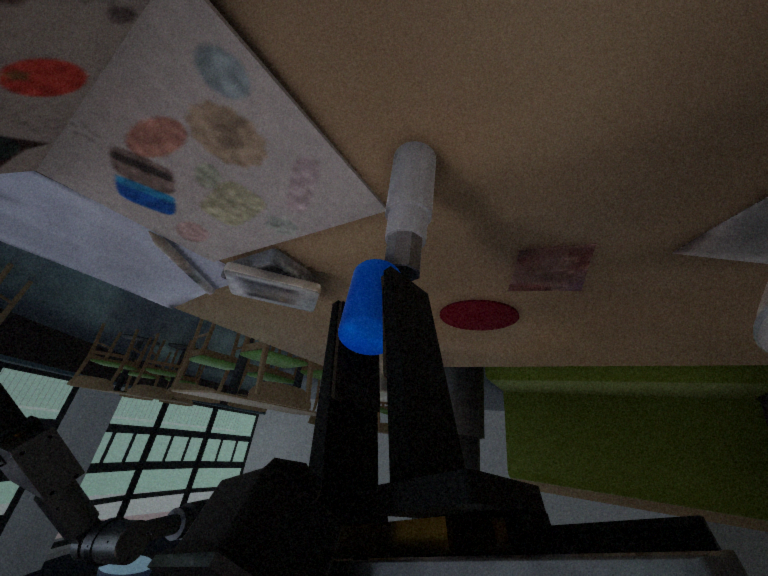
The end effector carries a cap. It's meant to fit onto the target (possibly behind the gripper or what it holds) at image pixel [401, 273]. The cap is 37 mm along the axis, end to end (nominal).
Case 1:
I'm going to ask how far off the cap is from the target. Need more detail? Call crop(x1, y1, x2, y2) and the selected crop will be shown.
crop(320, 230, 460, 370)
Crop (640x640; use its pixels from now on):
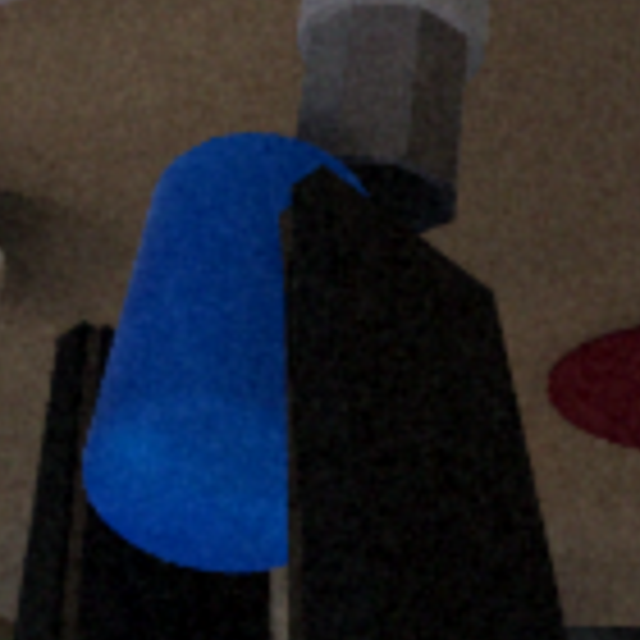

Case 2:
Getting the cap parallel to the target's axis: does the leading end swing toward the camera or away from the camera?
toward

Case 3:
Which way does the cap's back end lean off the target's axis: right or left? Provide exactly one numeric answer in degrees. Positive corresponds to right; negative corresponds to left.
0

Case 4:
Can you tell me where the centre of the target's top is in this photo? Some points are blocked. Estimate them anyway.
(373, 198)

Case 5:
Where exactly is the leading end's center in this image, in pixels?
(263, 221)

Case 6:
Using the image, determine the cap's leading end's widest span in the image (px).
225 px

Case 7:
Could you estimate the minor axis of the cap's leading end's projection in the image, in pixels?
169 px

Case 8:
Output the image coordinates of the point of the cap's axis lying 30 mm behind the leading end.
(225, 434)

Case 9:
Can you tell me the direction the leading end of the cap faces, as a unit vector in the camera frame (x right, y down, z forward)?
[0.10, -0.67, 0.74]

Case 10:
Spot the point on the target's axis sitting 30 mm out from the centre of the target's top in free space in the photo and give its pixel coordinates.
(342, 462)

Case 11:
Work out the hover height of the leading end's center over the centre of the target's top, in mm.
4.8 mm

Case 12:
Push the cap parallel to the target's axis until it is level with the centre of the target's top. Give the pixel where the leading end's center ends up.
(269, 182)

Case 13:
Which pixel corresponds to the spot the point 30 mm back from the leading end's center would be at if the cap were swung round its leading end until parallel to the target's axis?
(222, 491)
